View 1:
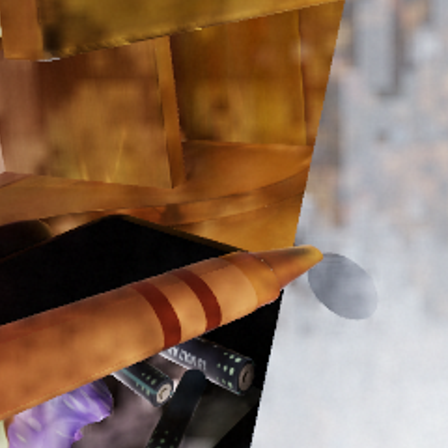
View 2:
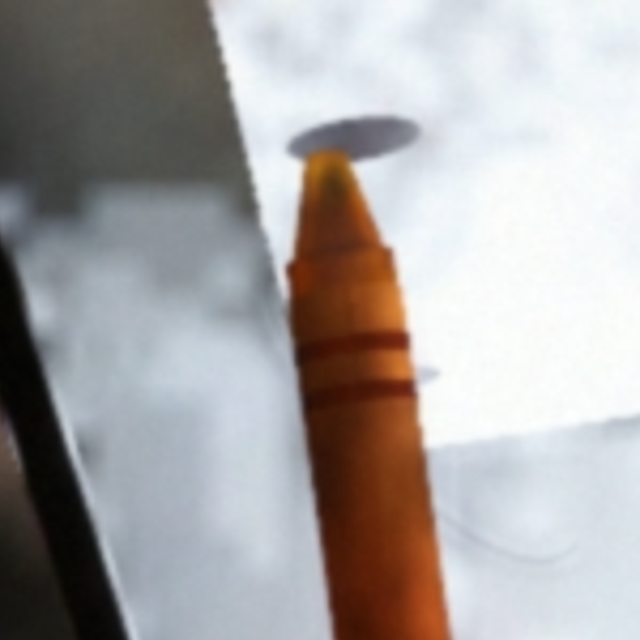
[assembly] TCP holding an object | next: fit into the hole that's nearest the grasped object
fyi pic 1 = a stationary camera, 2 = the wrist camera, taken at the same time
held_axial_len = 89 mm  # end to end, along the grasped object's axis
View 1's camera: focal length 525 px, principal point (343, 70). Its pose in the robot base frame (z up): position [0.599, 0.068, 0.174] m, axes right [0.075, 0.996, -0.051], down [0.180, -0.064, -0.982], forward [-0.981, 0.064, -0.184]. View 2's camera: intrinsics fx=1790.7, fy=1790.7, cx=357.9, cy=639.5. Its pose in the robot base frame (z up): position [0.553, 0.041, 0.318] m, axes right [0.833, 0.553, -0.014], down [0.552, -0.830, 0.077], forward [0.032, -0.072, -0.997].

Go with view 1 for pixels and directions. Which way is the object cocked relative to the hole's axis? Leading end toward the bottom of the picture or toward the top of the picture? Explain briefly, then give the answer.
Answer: Leading end at (314, 252)
30 mm back along its center line: (103, 331)
If it were straight, that would be at (113, 264)
The difference has a component of 66.6 px toward the bottom of the picture
At about 10.41 px/mm, that's 66.6 / 10.41 = 6.4 mm
Its rear end leans asin(6.4 / 30) = 12° that way, so its leading end points toward the top of the picture
=> up
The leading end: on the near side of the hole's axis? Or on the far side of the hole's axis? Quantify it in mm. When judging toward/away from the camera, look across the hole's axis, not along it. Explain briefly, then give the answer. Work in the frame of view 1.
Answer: View 1: leading end at (314, 252), hole at (340, 285)
View 2: leading end at (324, 153), hole at (353, 140)
Let g be the gap along the axis, d the offset away from view 1's camera, and s the offset downward in view 1
s ≈ -4.7 mm
In view 1 it looks 3.2 mm out along the axis: 0.67 g + 0.74 d + 0.03 s = 3.2
In view 2 it looks -3.1 mm across the axis (right is positive): -0.93 d + 0.37 s = -3.1
Solving: g = 3.4 mm, d = 1.5 mm
=> 1.5 mm to the far side
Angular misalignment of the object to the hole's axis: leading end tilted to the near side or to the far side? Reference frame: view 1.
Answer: near side
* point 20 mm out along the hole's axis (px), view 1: (227, 299)
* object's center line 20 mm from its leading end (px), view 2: (351, 346)
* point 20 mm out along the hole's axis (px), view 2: (379, 311)
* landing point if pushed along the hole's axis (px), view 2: (320, 124)
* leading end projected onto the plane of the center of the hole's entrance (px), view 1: (330, 251)
